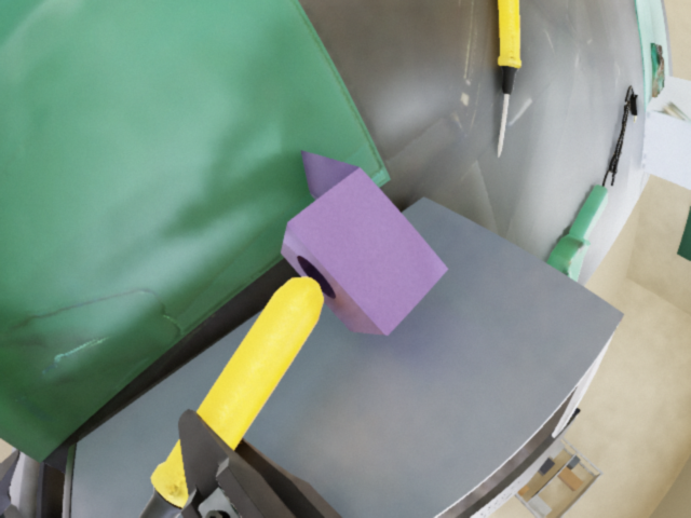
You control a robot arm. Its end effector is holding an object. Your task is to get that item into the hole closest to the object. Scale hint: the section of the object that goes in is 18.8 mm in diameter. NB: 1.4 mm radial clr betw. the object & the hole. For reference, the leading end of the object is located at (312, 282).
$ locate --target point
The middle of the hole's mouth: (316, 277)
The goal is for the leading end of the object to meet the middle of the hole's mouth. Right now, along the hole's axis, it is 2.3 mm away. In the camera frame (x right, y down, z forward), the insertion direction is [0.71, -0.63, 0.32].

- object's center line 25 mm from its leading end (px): (275, 336)

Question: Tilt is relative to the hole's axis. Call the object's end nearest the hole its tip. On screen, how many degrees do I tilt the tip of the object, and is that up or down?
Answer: 13°, down

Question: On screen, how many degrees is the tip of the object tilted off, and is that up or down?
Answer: 13°, up
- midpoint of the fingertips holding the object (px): (201, 424)

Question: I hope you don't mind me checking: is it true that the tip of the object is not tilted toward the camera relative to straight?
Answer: Yes
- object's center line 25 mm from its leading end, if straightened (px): (263, 326)
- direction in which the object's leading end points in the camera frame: [0.49, -0.74, 0.46]

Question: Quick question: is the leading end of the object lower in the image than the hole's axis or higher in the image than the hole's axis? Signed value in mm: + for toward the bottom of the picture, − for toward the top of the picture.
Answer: 0.5
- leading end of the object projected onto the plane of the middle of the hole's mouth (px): (316, 278)
